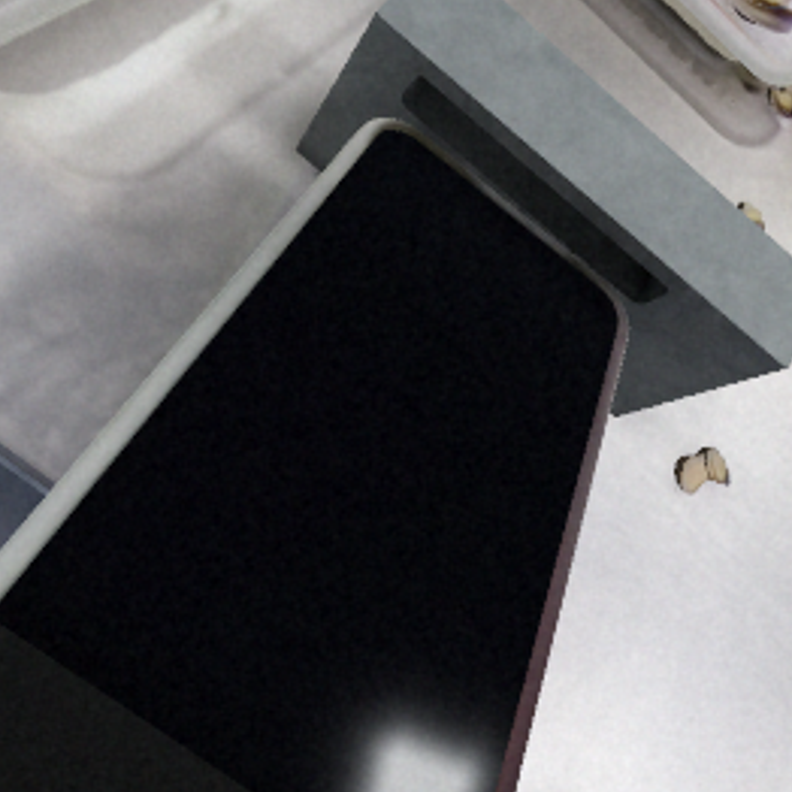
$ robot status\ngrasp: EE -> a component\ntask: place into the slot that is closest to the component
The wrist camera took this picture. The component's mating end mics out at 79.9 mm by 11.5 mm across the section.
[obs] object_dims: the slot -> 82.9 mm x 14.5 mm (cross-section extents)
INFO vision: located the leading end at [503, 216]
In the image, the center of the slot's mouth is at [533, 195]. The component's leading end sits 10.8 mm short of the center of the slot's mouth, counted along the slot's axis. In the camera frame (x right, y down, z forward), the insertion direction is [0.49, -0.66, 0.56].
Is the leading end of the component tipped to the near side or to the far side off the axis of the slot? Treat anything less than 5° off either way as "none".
far side
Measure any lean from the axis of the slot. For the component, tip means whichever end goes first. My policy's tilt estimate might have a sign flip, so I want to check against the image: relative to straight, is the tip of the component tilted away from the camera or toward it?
The tip is tilted away from the camera.
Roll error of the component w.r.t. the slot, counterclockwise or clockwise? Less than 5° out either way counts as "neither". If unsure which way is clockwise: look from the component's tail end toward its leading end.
neither
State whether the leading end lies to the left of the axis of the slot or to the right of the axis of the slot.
left
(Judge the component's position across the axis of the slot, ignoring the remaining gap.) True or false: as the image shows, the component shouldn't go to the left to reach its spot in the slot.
True
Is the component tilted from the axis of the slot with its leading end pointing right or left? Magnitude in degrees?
6° left
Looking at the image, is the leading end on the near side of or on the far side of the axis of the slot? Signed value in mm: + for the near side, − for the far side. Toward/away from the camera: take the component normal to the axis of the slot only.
+0.4
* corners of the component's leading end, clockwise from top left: [405, 114], [622, 290], [593, 311], [382, 142]
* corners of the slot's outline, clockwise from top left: [418, 72], [672, 291], [638, 307], [397, 100]
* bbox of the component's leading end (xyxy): [382, 114, 622, 311]
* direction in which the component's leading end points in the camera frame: [0.30, -0.55, 0.78]
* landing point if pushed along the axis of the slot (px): [523, 187]
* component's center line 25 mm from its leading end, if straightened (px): [450, 291]
